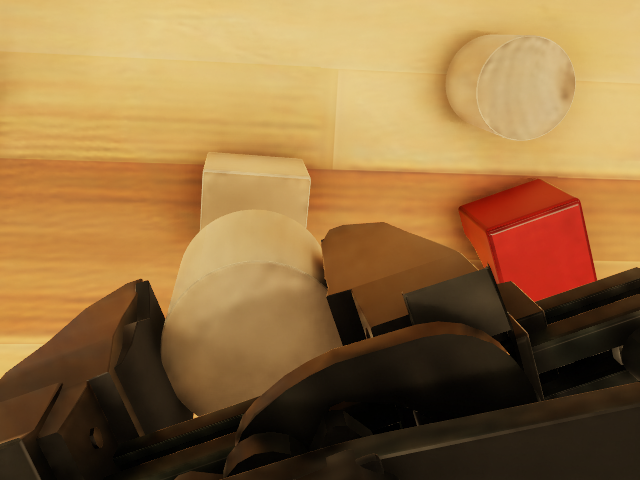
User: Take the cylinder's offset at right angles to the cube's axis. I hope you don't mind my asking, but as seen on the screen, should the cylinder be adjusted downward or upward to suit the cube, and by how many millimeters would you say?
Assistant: Downward, 6 mm
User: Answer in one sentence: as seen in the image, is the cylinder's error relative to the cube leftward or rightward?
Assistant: Its error is leftward.
